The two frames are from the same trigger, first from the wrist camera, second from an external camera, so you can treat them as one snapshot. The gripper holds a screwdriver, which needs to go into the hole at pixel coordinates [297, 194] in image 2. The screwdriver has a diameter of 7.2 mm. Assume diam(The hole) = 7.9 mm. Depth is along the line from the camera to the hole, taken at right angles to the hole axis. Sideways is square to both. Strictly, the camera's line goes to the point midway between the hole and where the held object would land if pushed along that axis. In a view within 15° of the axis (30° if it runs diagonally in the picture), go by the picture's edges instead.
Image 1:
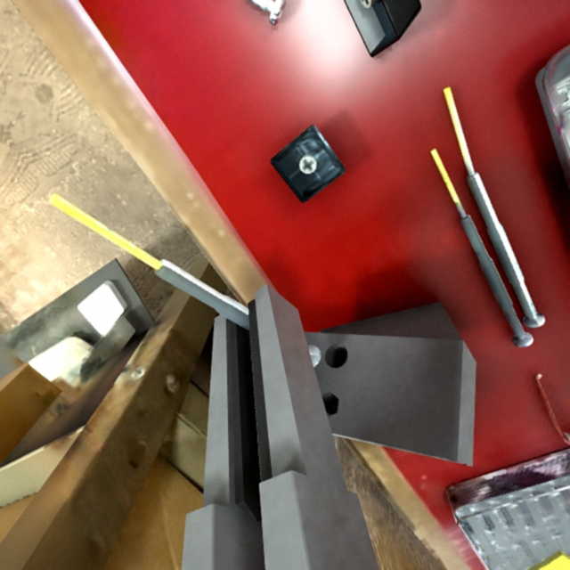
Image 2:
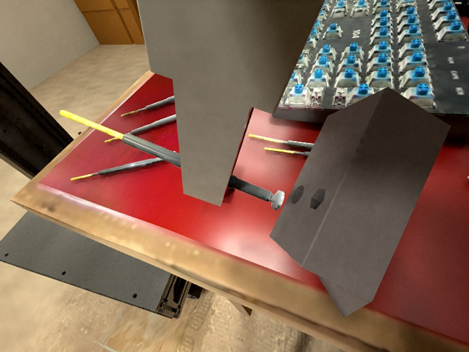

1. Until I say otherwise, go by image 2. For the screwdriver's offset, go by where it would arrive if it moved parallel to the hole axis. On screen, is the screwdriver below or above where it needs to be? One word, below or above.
below
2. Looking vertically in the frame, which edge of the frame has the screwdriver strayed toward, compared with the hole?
The bottom edge
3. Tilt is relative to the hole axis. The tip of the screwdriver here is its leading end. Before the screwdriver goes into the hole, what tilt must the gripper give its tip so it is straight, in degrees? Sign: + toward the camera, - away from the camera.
-2.7°
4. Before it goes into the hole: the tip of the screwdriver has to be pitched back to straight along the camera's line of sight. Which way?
Away from the lens
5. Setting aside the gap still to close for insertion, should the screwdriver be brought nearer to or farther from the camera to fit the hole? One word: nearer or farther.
farther
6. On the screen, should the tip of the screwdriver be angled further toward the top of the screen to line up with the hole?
No
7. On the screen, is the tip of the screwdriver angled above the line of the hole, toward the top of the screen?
Yes
